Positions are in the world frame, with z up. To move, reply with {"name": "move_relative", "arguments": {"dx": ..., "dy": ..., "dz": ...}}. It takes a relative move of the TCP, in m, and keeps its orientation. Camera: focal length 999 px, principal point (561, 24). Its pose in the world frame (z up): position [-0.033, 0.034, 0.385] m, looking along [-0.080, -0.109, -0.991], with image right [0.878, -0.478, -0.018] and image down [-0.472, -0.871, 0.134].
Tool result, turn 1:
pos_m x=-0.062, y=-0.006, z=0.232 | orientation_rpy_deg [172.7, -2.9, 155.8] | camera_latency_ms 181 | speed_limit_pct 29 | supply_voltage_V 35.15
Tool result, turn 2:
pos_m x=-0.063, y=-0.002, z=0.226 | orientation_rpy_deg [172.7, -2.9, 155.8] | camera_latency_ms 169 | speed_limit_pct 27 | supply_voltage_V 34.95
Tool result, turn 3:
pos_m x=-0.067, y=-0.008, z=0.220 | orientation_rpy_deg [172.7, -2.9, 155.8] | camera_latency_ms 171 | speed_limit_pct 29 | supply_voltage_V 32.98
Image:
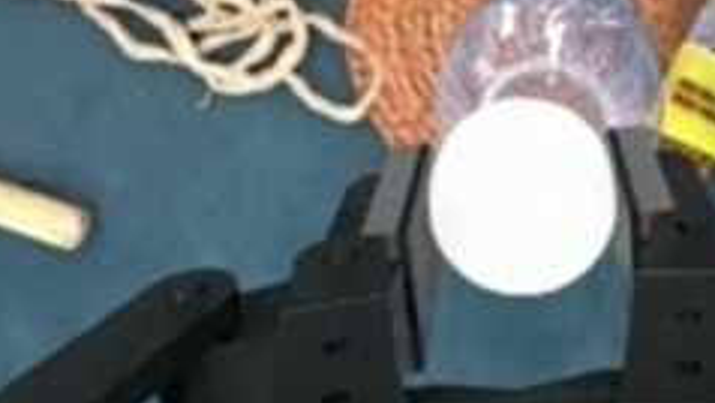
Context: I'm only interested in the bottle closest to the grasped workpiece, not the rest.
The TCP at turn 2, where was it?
x=-0.063, y=-0.002, z=0.226
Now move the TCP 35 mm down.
{"name": "move_relative", "arguments": {"dx": 0.000, "dy": 0.000, "dz": -0.035}}
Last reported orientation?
[172.7, -2.9, 155.8]
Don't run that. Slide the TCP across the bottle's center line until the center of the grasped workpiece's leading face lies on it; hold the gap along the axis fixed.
{"name": "move_relative", "arguments": {"dx": 0.003, "dy": -0.001, "dz": 0.000}}
